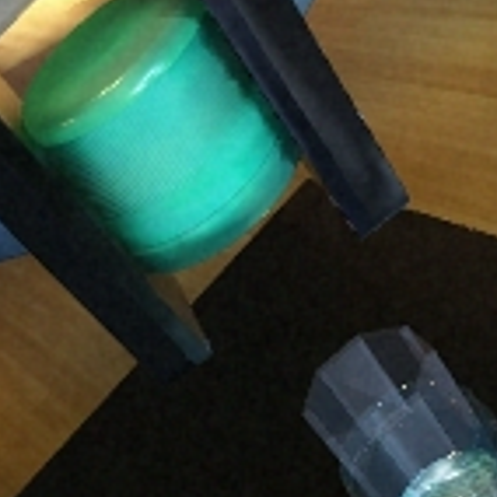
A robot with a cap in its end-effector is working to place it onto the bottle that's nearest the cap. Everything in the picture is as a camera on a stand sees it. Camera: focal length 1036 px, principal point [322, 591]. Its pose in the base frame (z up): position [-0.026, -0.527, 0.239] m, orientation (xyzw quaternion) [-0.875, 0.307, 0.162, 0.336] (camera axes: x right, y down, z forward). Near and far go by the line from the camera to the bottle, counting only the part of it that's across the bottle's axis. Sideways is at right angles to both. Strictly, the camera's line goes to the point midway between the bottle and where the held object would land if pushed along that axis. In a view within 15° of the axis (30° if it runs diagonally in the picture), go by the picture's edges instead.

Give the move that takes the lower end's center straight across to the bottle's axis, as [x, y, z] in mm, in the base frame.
[1.1, -6.1, 0.0]

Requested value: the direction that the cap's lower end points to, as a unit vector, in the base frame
[0.00, -0.02, -1.00]

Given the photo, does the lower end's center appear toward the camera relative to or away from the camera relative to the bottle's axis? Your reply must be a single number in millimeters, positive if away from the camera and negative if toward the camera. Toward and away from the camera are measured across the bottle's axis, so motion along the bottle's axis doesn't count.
+6.0

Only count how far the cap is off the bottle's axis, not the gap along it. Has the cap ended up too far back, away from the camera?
Yes

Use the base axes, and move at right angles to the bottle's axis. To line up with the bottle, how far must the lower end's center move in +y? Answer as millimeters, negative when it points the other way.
-6.1
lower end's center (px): [212, 195]
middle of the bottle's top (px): [366, 382]
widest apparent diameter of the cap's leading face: 215 px
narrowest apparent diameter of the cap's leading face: 98 px
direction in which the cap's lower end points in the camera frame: [0.50, 0.50, 0.71]
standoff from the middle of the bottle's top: 32.5 mm
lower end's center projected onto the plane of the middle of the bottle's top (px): [340, 368]
